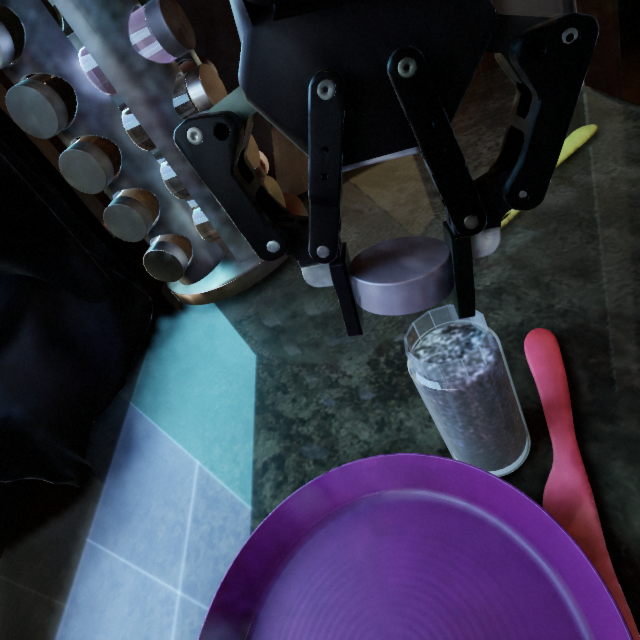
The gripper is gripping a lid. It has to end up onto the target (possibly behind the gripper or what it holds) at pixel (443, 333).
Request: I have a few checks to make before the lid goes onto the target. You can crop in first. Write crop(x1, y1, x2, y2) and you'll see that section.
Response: crop(280, 210, 490, 420)
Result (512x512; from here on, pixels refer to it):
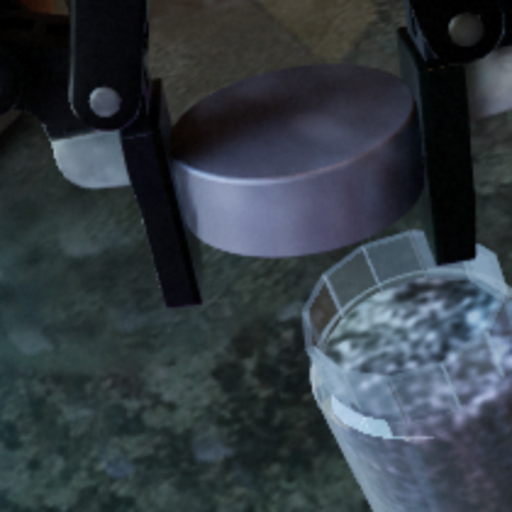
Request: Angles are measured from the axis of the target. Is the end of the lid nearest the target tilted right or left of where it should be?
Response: left
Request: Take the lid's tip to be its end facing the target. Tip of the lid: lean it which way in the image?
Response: Right
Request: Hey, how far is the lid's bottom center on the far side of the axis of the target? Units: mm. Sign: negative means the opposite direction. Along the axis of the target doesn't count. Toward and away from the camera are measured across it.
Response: 13.3
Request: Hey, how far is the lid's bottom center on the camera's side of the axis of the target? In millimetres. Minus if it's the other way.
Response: -13.3
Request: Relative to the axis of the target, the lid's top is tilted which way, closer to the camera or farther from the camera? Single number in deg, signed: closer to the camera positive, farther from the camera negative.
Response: -7
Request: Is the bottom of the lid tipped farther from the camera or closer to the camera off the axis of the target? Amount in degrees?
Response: 7° closer
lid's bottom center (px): [301, 191]
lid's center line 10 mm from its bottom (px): [293, 142]
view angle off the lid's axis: 60°
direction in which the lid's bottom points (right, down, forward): [0.24, 0.82, 0.51]
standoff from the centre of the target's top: 21.3 mm
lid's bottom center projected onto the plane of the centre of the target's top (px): [338, 273]
